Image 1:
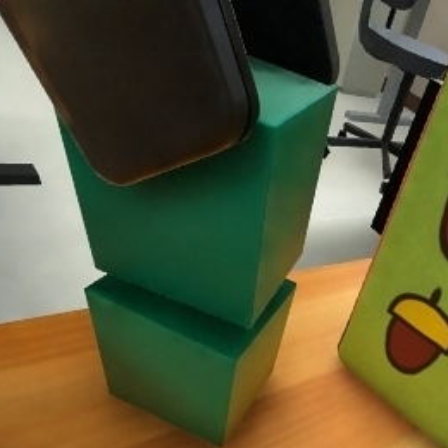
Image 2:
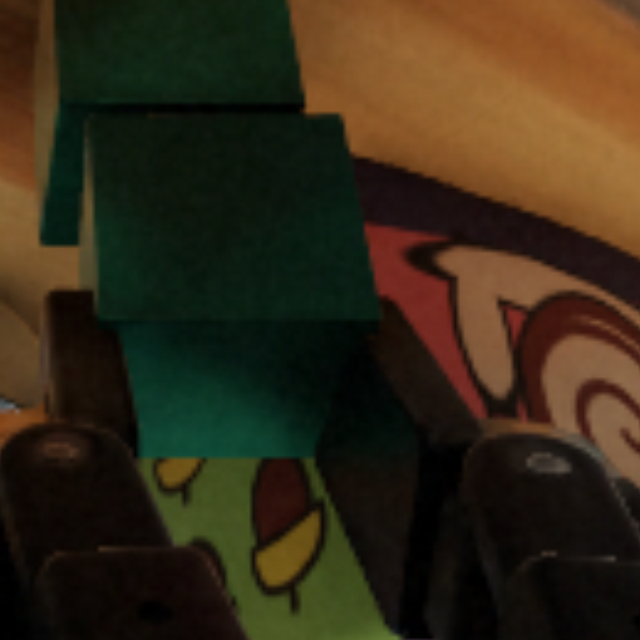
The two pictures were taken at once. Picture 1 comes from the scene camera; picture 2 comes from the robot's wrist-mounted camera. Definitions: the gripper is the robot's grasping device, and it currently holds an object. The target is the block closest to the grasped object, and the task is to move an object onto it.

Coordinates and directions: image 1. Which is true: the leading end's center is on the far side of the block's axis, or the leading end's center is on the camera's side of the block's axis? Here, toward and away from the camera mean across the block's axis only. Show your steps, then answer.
Image 1: leading end at (211, 261), block at (203, 284)
Image 2: leading end at (201, 193), block at (164, 180)
Let g be the gap along the axis, d the offset away from image 1's camera, and s the offset to the right in image 1
s ≈ 1.2 mm
In image 1 it looks 4.6 mm out along the axis: 0.81 g + 0.58 d - 0.01 s = 4.6
In image 2 it looks 4.3 mm across the axis (right is positive): 0.96 d + 0.28 s = 4.3
Solving: g = 2.7 mm, d = 4.1 mm
Answer: far side
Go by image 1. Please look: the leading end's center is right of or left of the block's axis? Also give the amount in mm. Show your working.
Leading end at (211, 261), block at (203, 284)
Gap along the axis ≈ 2.7 mm
Pushed straight on, it lands at (210, 273)
Its miss has a component of 6.1 px right
Scale that way ≈ 5.27 px/mm
Offset = 6.1 / 5.27 = 1.2 mm
Answer: 1.2 mm right
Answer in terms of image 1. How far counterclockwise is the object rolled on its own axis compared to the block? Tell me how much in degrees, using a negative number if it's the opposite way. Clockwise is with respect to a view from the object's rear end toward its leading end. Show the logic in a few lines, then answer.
Across its leading end, its midline runs from (143, 234) to (279, 288)
Matched to the block, that would run from (146, 233) to (277, 290)
So it's rolled about 3° counterclockwise
Answer: 3
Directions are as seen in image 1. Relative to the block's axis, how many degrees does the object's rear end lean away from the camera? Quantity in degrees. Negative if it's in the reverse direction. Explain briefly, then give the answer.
If it were straight, the object would be seen about 58° from end-on
It's seen about 58° from end-on
Its rear end leans 58 - 58 = 0°
Answer: 0
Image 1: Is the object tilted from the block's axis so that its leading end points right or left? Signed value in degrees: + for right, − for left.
3
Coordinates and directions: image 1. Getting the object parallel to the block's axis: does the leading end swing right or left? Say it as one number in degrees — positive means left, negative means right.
3
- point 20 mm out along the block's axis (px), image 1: (209, 174)
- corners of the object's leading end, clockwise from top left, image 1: (94, 269), (181, 207), (302, 255), (249, 331)
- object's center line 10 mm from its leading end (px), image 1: (212, 209)
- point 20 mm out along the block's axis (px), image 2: (178, 315)
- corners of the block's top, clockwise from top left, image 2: (57, 99), (309, 104), (258, 251), (37, 247)
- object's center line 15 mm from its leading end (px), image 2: (213, 291)
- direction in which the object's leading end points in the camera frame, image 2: [0.01, -0.80, 0.60]
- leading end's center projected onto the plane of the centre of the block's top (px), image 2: (199, 176)
